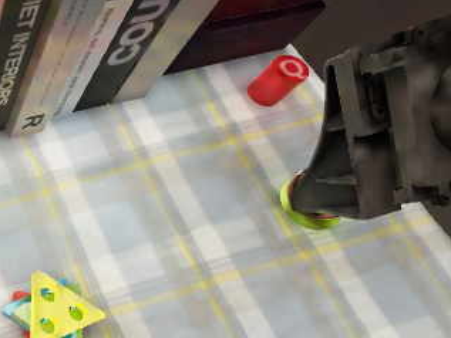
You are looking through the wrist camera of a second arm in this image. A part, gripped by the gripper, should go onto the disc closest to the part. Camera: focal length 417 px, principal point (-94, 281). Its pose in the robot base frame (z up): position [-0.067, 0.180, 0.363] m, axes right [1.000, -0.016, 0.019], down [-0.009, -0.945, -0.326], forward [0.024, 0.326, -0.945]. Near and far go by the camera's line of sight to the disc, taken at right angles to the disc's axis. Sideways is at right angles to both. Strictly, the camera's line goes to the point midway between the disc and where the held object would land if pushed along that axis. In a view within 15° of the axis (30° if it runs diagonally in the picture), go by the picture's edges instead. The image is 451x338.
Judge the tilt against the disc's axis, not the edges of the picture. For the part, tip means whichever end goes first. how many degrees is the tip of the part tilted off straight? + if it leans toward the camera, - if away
-10°
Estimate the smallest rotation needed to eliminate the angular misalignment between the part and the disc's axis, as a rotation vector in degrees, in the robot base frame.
[-7, 8, 0]
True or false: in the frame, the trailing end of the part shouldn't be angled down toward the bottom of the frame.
True
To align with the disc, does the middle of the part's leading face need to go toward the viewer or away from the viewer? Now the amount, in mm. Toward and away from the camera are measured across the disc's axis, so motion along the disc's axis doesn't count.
2 mm toward
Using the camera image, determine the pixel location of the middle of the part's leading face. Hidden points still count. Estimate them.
(319, 194)
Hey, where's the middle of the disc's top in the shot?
(314, 200)
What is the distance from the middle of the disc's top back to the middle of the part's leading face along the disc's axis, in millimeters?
5
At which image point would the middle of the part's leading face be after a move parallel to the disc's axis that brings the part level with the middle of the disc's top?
(313, 197)
